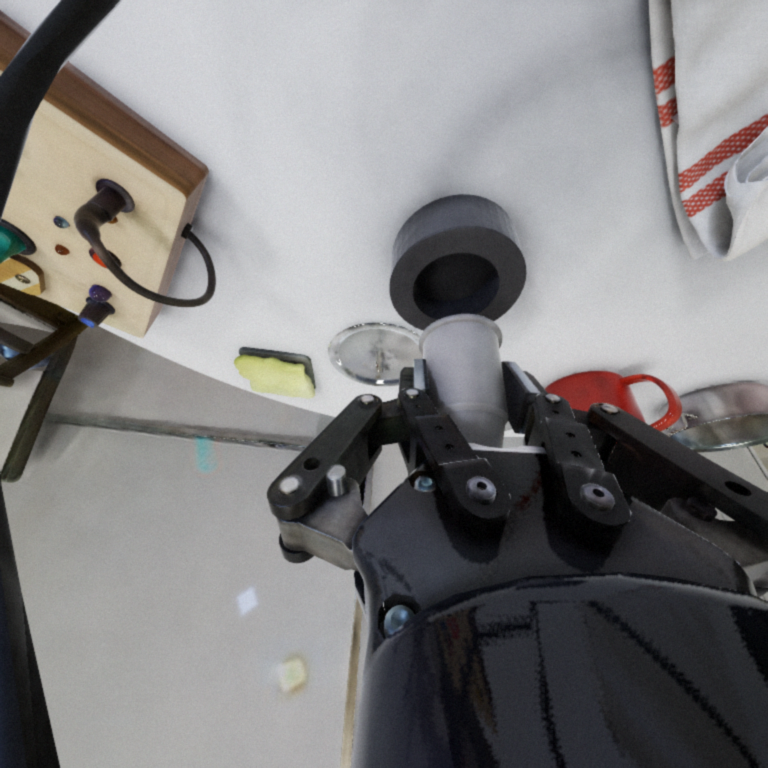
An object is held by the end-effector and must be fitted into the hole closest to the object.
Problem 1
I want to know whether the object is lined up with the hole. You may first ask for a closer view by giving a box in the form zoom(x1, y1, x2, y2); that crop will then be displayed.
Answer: zoom(270, 150, 610, 490)
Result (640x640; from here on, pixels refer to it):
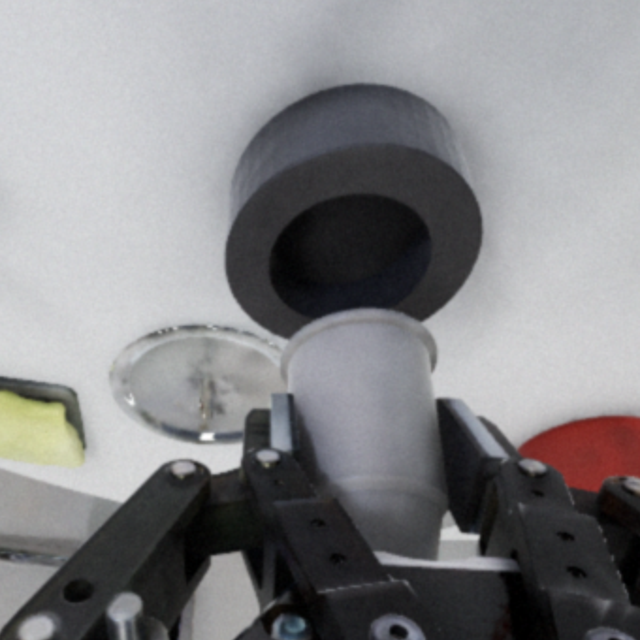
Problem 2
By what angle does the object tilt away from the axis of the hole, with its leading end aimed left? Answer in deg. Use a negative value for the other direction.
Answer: 0
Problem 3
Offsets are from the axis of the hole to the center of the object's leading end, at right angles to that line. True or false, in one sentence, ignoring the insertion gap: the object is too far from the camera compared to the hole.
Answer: True, it is too far from the camera.
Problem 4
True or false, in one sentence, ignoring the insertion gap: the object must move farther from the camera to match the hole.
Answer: False, it must not move farther from the camera.
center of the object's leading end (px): (355, 359)
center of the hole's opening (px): (347, 265)
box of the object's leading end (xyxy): [280, 304, 435, 402]
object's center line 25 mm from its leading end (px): (361, 427)
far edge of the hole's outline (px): (353, 320)
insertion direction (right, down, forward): [0.06, -0.85, 0.53]
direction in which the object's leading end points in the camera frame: [0.07, -0.85, 0.52]
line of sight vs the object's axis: 51°
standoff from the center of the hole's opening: 27.8 mm
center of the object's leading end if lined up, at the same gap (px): (354, 330)
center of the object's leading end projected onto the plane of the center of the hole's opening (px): (349, 295)
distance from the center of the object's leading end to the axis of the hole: 13.0 mm
